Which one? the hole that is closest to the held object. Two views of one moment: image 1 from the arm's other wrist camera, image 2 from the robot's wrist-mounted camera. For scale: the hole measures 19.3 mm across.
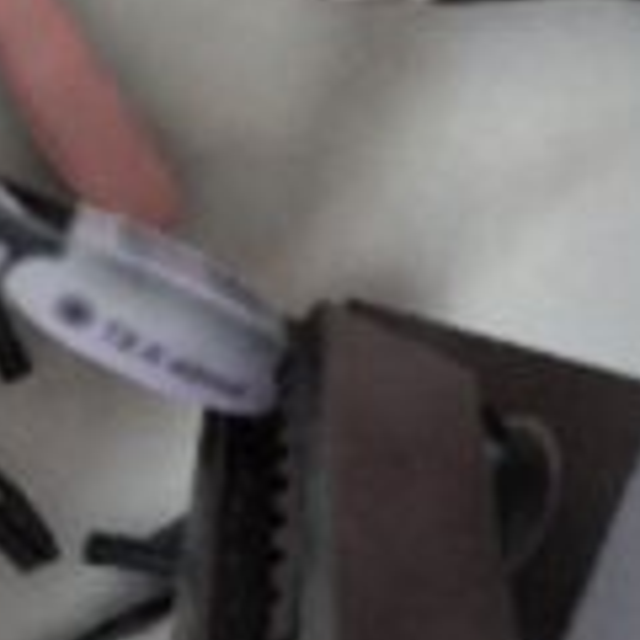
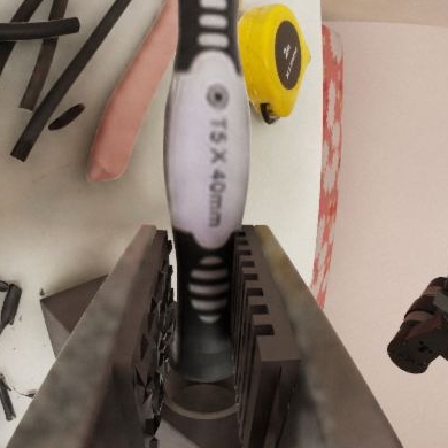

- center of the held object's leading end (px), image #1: x=466, y=466
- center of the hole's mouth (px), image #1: x=497, y=496
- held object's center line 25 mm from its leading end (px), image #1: x=313, y=390
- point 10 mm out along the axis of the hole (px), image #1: x=440, y=469
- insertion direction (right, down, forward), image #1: [0.78, 0.44, 0.44]
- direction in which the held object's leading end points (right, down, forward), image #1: [0.78, 0.46, 0.42]
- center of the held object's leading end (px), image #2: x=205, y=359
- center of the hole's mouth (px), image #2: x=205, y=382
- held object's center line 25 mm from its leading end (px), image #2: x=206, y=264
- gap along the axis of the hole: 5.3 mm
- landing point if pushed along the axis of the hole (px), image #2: x=205, y=375
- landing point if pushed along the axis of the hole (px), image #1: x=495, y=480
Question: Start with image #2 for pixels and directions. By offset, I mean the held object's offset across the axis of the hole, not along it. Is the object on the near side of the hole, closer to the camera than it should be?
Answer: No
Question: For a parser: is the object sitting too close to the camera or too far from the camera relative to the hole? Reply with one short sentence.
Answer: It is too far from the camera.
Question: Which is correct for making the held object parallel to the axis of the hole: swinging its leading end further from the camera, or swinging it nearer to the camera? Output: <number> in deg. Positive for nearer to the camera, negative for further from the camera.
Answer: -1
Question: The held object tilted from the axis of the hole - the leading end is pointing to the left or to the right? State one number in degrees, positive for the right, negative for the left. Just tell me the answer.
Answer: 0
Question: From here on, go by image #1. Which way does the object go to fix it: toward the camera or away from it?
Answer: Toward the camera, 1.7 mm.
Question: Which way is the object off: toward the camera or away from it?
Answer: Away from the camera, 1.7 mm.
